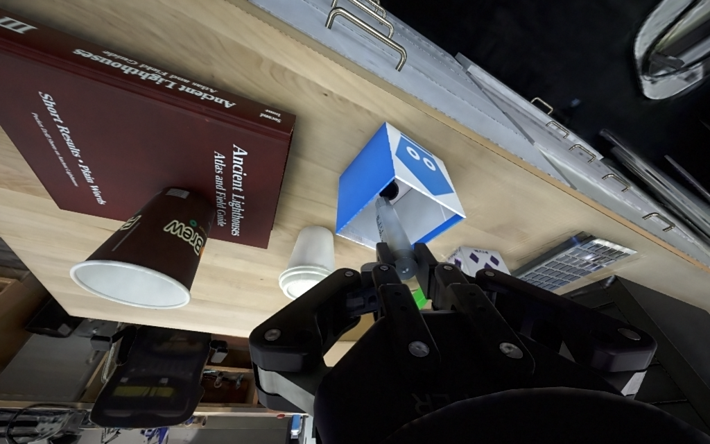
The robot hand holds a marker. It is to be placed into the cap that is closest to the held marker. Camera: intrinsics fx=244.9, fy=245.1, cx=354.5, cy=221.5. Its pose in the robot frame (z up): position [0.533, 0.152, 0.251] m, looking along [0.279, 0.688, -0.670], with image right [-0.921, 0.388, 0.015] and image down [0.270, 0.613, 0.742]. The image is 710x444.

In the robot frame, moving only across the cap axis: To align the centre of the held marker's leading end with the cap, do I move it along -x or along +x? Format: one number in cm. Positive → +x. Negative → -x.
-1.09
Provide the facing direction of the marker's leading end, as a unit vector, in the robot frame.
[0.16, 0.37, -0.91]
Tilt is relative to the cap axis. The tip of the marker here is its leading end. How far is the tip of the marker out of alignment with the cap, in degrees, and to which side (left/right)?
2 degrees, left
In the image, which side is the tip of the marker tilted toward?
Left
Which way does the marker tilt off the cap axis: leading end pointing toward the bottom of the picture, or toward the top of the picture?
up
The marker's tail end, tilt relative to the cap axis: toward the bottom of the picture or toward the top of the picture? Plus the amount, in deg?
down, 14°
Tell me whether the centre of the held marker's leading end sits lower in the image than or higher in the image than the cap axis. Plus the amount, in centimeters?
lower, 1.40 cm
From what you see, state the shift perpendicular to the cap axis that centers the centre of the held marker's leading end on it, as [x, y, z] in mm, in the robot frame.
[-10.9, -7.5, -8.4]
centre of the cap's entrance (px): (388, 190)
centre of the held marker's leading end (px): (382, 203)
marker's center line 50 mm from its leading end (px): (389, 222)
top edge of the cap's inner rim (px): (388, 182)
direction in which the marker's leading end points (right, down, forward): [-0.02, -0.40, 0.91]
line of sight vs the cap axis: 7°
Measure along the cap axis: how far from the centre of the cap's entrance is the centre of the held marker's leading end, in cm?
Unclear when looking along the axis: roughly 0.00 to 1.50 cm. A look from the side would settle it.
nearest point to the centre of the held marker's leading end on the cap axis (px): (389, 190)
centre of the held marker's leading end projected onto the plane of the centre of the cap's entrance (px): (382, 203)
